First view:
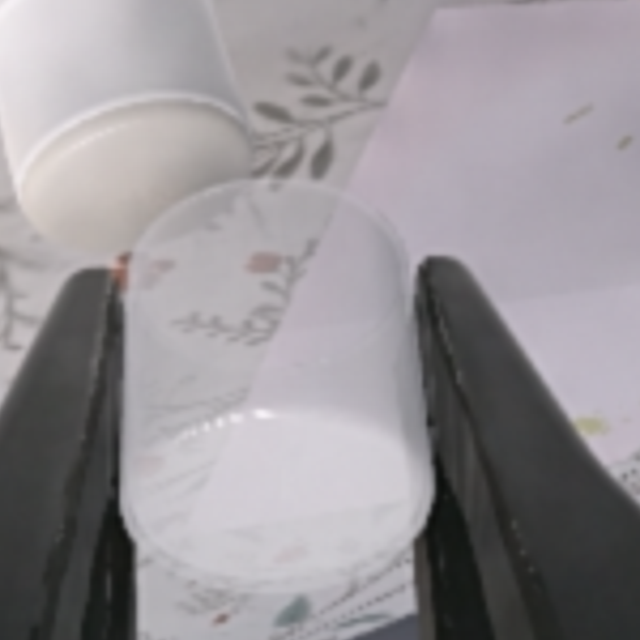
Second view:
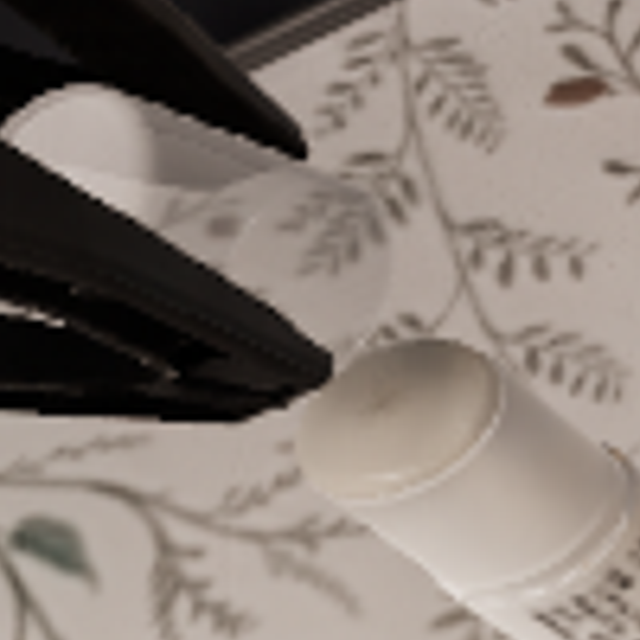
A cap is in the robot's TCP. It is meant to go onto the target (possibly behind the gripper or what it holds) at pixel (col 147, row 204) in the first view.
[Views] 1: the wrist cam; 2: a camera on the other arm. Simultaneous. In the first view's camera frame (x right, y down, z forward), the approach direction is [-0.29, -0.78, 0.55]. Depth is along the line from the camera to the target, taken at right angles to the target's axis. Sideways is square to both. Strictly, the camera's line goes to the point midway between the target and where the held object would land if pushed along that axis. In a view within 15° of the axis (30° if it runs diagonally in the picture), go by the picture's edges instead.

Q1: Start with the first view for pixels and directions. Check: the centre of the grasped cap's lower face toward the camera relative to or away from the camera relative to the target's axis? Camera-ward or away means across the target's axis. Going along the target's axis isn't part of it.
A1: Away

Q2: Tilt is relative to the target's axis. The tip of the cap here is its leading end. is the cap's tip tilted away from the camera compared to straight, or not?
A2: yes

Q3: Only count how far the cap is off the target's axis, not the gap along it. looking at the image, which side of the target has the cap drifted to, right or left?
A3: right

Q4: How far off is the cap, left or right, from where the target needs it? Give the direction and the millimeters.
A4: 8.7 mm right

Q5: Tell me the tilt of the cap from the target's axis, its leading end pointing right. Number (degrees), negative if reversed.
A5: +12.1

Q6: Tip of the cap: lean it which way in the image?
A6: Left
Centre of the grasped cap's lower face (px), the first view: (268, 279)
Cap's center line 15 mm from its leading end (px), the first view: (273, 408)
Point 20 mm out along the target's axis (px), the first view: (200, 388)
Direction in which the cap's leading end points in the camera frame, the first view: [-0.04, -0.65, 0.76]
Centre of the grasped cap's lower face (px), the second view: (306, 284)
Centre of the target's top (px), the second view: (377, 401)
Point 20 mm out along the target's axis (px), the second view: (228, 288)
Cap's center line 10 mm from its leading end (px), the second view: (210, 249)
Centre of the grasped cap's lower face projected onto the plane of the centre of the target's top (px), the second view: (385, 346)
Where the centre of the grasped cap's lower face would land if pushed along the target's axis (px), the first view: (236, 182)
